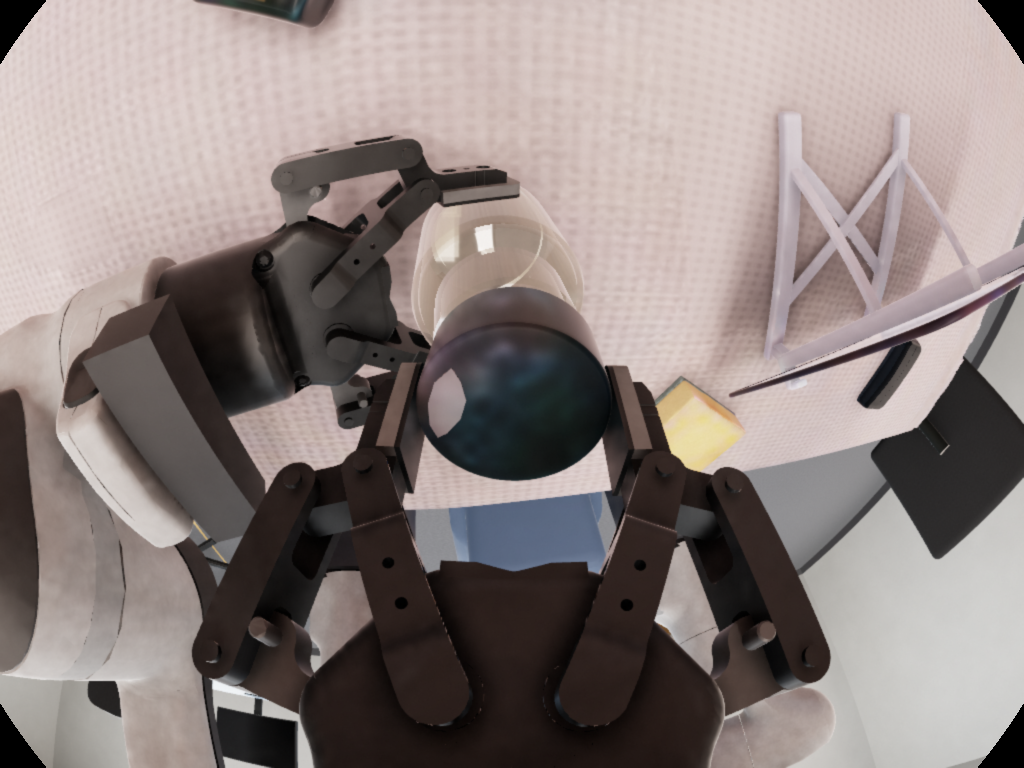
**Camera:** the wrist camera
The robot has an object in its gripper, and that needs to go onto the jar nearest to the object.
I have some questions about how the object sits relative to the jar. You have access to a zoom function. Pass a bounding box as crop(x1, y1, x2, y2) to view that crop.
crop(360, 180, 640, 460)
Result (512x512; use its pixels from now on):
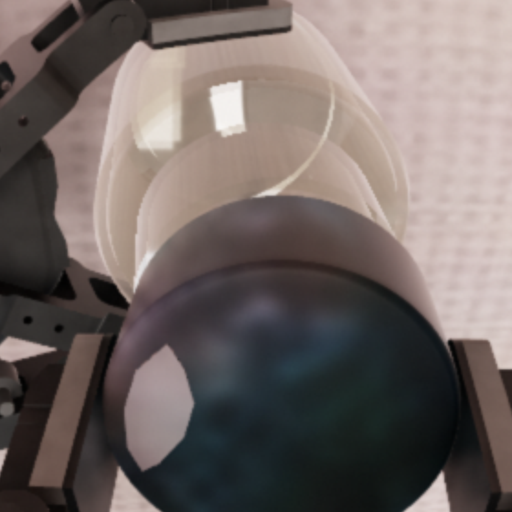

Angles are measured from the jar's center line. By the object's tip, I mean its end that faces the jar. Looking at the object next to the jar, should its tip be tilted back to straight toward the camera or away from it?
Its tip should be tilted back toward the camera.

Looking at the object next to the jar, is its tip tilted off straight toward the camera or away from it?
Its tip is tilted off away from the camera.

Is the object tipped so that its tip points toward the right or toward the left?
Its tip points toward the right.

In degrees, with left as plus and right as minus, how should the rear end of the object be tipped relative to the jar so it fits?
-7°

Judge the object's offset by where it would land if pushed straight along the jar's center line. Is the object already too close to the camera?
No

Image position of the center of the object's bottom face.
[282, 339]

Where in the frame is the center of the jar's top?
[272, 302]

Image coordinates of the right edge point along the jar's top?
[408, 273]

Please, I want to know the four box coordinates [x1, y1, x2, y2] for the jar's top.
[133, 176, 407, 404]

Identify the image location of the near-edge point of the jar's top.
[245, 179]

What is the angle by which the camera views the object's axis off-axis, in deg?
31°

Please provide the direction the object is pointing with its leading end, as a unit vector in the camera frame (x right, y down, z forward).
[0.01, -0.56, 0.83]

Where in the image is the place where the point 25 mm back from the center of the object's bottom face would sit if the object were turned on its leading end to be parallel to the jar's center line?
[302, 430]

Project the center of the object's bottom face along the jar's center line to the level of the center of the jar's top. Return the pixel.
[276, 314]
